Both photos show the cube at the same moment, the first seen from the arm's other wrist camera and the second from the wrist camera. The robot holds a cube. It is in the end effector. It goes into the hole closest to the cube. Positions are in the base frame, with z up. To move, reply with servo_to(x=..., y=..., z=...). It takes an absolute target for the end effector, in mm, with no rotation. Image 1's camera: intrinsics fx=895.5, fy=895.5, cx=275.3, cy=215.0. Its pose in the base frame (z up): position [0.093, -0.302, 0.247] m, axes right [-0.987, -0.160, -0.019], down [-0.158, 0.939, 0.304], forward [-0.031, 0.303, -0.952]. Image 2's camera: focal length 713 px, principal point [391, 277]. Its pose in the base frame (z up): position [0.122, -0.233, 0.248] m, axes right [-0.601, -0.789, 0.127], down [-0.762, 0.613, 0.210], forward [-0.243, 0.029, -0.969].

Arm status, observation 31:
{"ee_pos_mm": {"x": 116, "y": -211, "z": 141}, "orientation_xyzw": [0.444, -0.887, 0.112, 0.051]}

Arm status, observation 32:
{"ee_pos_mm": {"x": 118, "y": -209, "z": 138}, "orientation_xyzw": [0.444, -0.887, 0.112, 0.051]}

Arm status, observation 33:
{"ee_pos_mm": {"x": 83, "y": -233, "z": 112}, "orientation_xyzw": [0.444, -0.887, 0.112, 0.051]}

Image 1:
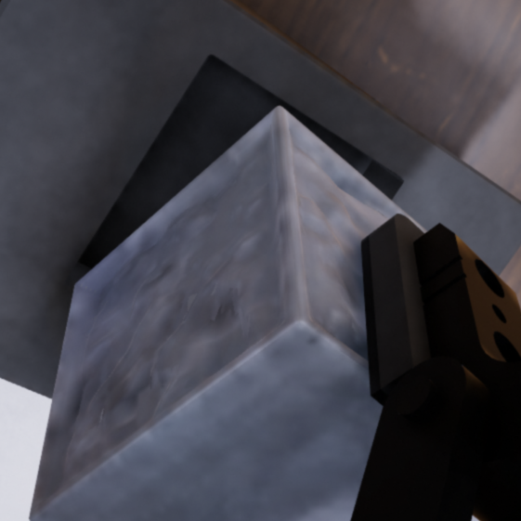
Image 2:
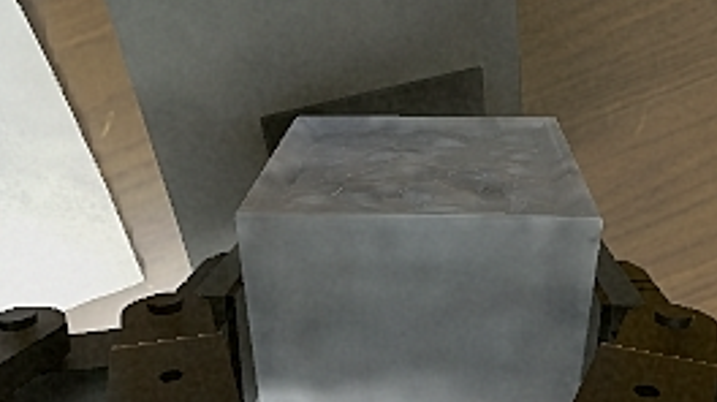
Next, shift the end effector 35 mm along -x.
servo_to(x=48, y=-233, z=112)

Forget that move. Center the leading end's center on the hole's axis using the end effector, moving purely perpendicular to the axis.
servo_to(x=83, y=-233, z=112)

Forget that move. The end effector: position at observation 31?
{"x": 116, "y": -211, "z": 141}
